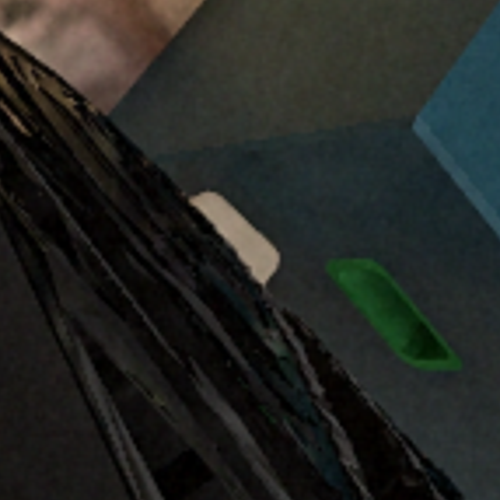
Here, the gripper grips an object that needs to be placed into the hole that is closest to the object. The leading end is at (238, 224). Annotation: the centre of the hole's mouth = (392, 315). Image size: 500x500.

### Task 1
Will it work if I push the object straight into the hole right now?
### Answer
No. Tilt the object's rear end 3° closer to the camera, pivoting on its leading end. Roll it 11° clockwise, as seen from its rear end. Move the object 10.8 mm right. Then slide it straight in.
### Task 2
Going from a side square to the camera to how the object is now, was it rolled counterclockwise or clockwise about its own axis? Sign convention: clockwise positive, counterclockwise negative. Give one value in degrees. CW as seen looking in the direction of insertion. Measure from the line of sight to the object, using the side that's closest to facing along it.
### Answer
14
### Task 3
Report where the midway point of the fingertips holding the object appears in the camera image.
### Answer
(162, 301)
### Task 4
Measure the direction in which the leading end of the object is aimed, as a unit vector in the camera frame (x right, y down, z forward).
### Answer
[0.59, -0.70, 0.41]
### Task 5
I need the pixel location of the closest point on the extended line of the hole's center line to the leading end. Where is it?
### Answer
(382, 330)
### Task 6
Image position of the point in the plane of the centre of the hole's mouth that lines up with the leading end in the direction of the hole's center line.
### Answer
(249, 210)
